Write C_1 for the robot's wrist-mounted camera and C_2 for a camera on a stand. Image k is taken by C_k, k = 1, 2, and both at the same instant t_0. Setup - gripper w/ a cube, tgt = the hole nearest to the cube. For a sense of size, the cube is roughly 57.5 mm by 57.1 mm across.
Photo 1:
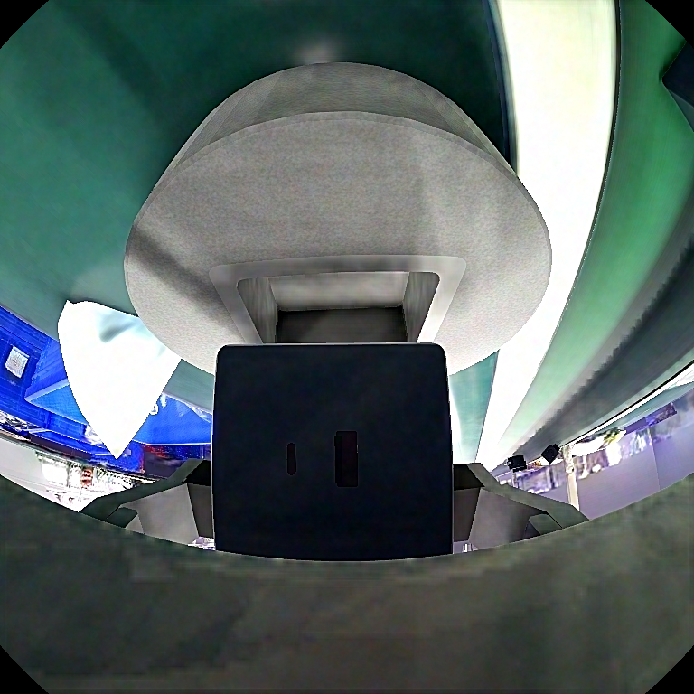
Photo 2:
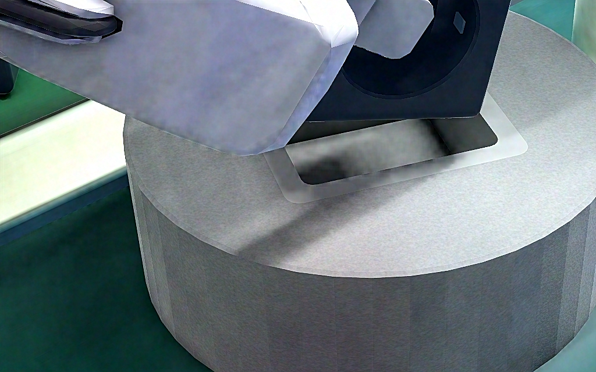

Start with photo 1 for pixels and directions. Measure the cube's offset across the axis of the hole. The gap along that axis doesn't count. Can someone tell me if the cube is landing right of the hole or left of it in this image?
It's landing left of it.
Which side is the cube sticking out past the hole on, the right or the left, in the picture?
left
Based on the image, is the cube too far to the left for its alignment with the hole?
Yes
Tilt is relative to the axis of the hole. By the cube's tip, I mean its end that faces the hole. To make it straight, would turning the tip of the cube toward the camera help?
No
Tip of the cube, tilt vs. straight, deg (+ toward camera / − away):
11°
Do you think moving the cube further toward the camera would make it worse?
Yes
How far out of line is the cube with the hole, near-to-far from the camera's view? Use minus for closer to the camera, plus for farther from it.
-4.4 mm
